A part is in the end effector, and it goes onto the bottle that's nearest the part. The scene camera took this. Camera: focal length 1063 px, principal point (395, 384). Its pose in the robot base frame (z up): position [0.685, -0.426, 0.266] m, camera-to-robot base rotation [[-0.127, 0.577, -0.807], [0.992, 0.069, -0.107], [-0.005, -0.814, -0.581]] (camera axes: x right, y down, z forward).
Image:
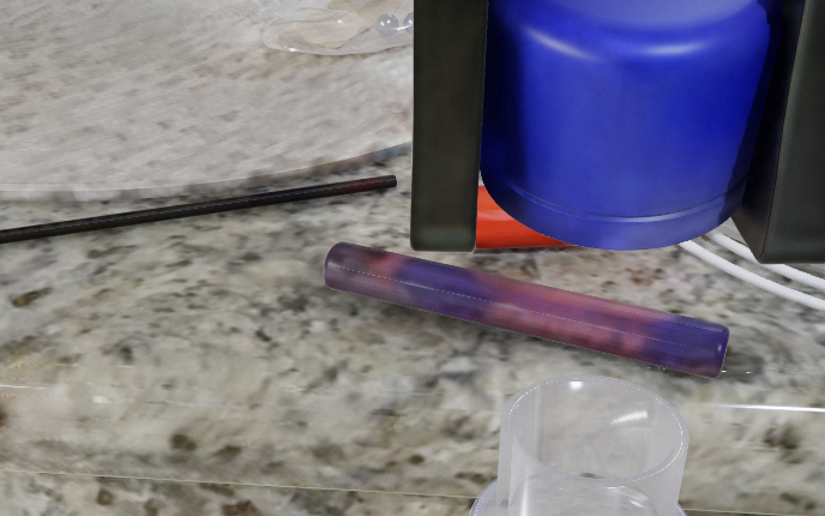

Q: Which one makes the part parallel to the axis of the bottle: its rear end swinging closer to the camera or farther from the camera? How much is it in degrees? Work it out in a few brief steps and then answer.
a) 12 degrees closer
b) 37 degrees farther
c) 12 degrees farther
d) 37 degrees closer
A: Leading end at (612, 167)
10 mm back along its center line: (622, 90)
If it were straight, that would be at (622, 82)
The difference has a component of 6.4 px closer to the camera
At about 3.19 px/mm, that's 6.4 / 3.19 = 2.0 mm
Its rear end leans asin(2.0 / 10) = 12° that way, so its leading end points farther from the camera
Answer: c

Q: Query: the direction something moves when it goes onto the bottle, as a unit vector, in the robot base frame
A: [0.00, 0.00, -1.00]

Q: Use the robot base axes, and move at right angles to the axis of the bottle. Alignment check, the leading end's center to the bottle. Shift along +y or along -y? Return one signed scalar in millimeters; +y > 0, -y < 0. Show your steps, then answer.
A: Move right ≈ 1.8 mm, along [0.09, 1.00, 0.00]
Move farther from the camera ≈ -0.2 mm, along [-1.00, 0.09, 0.00]
y: 1.8 × 1.0 + -0.2 × 0.09 = 1.8 mm
Answer: 1.8

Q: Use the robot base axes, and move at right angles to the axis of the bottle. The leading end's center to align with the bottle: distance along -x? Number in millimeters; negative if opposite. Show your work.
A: Move right ≈ 1.8 mm, along [0.09, 1.00, 0.00]
Move farther from the camera ≈ -0.2 mm, along [-1.00, 0.09, 0.00]
x: 1.8 × 0.09 + -0.2 × -1.0 = 0.4 mm
Answer: -0.4

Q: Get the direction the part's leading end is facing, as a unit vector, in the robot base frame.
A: [-0.20, 0.01, -0.98]

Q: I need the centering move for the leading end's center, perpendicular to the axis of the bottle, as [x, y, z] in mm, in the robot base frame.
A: [0.4, 1.7, 0.0]

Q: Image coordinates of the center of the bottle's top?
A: (593, 426)

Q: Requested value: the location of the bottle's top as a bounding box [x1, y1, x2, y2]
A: [501, 373, 689, 488]

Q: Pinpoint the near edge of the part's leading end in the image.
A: (600, 251)

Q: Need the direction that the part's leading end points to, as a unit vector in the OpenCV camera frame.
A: [0.04, 0.68, 0.73]

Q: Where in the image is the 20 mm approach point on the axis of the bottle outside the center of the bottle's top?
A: (610, 300)

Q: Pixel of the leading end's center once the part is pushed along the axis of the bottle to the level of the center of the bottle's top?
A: (580, 424)

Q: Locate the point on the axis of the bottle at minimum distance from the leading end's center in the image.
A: (627, 169)
